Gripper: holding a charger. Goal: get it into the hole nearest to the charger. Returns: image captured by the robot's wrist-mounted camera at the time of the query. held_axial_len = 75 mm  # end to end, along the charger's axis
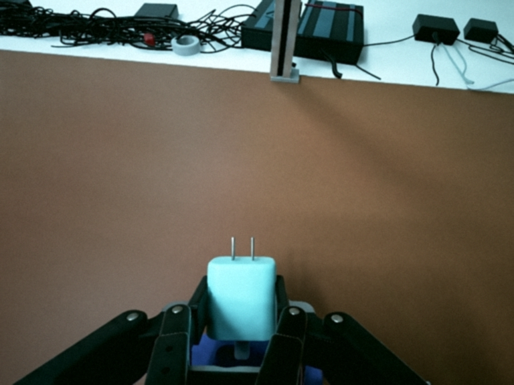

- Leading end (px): (241, 358)
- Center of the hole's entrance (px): (250, 361)
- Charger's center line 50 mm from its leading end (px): (242, 275)
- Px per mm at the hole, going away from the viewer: 1.1
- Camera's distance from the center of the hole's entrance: 17.8 cm
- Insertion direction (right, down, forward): [-0.09, 0.99, -0.06]
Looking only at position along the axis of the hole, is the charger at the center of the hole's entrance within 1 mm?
Yes
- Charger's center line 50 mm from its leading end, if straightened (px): (248, 276)
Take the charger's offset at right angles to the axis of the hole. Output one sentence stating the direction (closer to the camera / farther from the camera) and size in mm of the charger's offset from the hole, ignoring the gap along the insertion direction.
The charger is 1 mm farther from the camera.
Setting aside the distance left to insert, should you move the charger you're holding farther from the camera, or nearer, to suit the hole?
Nearer
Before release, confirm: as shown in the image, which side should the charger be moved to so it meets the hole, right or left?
Right
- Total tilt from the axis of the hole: 5 degrees
